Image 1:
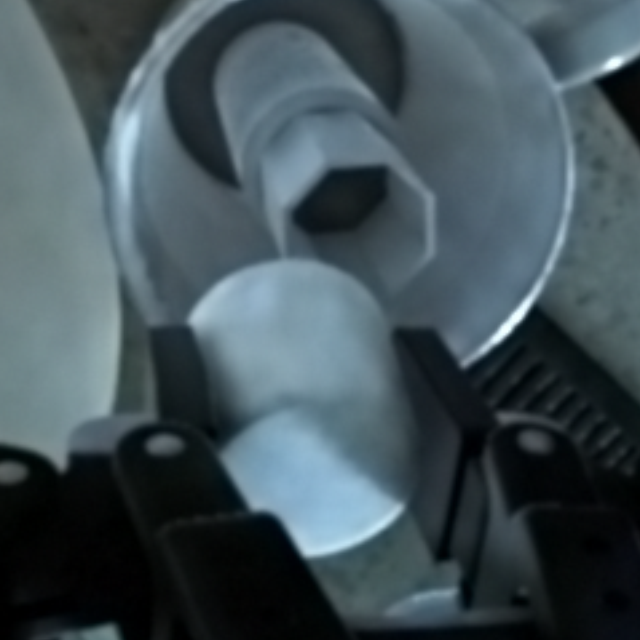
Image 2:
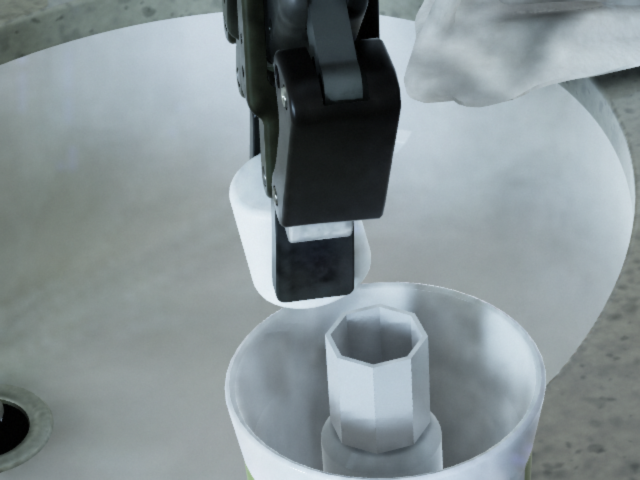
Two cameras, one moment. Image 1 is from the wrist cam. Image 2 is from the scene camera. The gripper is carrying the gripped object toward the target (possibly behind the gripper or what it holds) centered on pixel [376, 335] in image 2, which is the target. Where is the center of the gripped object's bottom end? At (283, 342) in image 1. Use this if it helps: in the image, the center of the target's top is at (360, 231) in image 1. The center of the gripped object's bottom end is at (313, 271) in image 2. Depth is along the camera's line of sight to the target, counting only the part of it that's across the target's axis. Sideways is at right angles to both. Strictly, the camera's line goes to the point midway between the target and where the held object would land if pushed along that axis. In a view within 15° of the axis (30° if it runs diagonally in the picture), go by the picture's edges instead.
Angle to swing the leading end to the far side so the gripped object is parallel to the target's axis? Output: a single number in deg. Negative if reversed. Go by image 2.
-2.4

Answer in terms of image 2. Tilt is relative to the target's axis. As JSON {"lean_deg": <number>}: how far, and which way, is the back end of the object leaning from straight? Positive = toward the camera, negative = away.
{"lean_deg": 2.4}

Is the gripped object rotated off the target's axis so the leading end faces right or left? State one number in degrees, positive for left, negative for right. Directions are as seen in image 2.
-9.2

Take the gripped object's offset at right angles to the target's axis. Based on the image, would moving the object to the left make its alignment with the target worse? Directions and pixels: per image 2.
Yes

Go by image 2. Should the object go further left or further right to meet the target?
right

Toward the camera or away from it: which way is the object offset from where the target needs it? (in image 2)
Away
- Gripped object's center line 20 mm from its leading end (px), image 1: (299, 419)
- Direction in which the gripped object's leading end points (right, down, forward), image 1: [0.02, -0.58, 0.81]
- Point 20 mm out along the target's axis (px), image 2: (374, 278)
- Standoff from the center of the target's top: 15 mm
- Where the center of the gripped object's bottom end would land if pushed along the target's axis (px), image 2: (315, 312)
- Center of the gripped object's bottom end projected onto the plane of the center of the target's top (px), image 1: (272, 307)

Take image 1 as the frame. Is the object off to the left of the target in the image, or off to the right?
It's off to the left.

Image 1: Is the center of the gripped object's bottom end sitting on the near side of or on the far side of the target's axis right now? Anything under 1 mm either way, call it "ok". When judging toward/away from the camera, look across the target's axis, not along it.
Far side
